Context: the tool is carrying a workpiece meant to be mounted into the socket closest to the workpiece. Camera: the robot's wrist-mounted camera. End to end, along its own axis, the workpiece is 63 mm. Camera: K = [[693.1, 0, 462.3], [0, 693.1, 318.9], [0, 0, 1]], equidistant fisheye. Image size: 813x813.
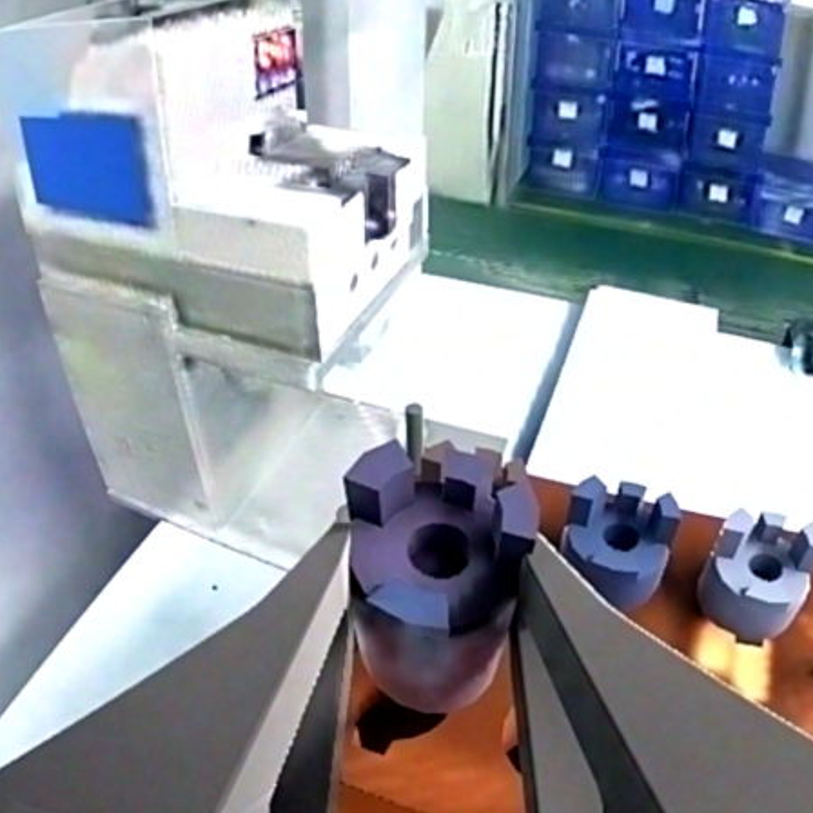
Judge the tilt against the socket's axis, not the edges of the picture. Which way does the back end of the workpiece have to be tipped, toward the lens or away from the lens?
Away from the lens
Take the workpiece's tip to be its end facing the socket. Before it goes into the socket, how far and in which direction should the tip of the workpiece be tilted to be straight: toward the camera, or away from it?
12° toward the camera
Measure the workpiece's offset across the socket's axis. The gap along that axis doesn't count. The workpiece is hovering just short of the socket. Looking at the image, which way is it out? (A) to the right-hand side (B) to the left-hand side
A
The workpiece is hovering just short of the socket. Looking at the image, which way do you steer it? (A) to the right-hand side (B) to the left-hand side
B
